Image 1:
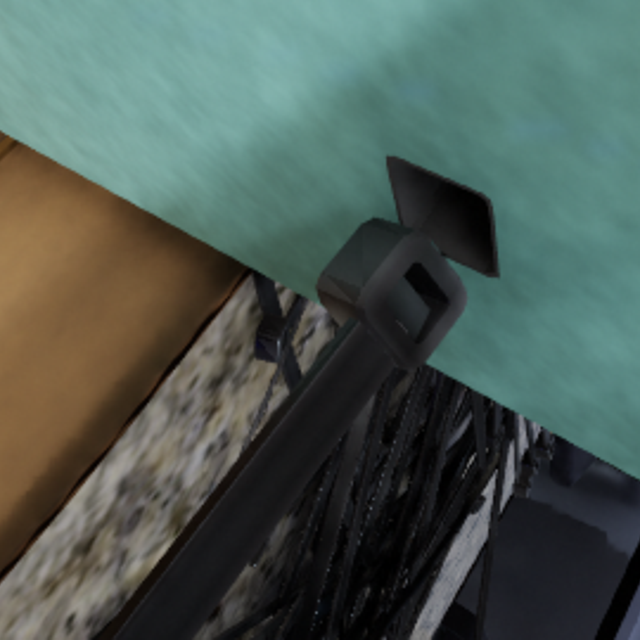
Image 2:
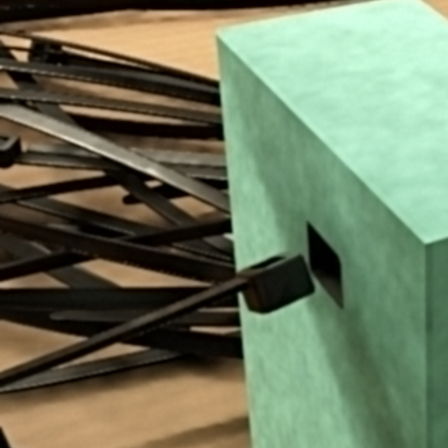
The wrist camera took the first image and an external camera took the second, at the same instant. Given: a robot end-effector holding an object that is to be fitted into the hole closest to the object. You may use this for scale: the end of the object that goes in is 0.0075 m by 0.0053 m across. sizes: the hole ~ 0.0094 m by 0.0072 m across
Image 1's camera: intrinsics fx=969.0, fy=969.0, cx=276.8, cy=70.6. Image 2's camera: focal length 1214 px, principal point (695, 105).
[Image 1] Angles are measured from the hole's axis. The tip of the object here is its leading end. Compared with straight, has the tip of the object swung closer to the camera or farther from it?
closer
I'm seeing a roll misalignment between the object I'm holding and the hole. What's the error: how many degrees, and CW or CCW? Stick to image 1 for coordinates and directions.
27° CCW
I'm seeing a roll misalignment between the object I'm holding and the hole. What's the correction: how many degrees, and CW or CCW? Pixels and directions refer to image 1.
27° CW
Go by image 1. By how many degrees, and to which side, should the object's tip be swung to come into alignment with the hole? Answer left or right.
3 degrees, left
